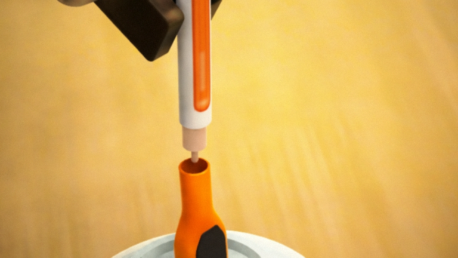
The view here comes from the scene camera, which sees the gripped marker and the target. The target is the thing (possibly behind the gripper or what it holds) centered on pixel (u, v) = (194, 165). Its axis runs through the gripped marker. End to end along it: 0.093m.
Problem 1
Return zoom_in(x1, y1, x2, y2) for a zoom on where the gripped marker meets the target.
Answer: zoom_in(120, 70, 250, 200)
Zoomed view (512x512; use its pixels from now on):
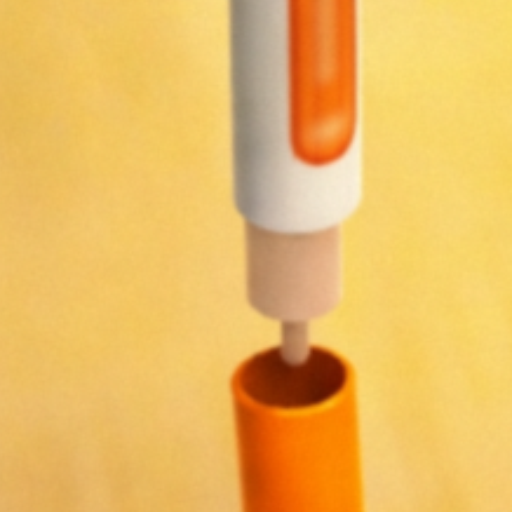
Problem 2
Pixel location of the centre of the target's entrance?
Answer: (293, 377)
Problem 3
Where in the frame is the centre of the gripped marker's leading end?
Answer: (295, 362)
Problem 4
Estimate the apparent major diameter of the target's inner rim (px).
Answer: 107 px
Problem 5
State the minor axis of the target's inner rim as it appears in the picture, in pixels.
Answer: 61 px
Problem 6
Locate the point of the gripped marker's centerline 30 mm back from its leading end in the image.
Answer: (288, 65)
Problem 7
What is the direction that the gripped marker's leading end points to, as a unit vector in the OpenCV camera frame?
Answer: [0.00, 0.80, 0.60]
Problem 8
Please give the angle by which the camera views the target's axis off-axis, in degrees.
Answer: 55°
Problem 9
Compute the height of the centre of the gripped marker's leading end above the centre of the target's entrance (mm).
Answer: 1.4 mm
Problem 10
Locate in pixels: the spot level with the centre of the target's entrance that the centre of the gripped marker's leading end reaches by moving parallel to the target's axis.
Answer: (296, 376)
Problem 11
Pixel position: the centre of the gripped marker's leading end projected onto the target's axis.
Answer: (292, 363)
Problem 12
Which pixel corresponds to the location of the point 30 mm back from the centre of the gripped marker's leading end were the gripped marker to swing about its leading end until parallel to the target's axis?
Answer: (271, 54)
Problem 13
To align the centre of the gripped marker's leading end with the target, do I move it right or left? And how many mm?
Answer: Left, 0.3 mm
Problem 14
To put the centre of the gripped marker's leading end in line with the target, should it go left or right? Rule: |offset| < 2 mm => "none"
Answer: none
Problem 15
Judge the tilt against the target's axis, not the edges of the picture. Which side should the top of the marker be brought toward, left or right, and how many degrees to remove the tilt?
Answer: Left, 2°
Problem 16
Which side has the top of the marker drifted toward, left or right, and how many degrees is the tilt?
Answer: Right, 2°
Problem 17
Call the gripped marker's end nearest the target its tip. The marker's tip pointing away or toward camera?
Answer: away
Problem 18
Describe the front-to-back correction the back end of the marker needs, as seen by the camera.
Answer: Leaning away from the camera
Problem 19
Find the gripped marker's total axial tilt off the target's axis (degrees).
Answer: 4°
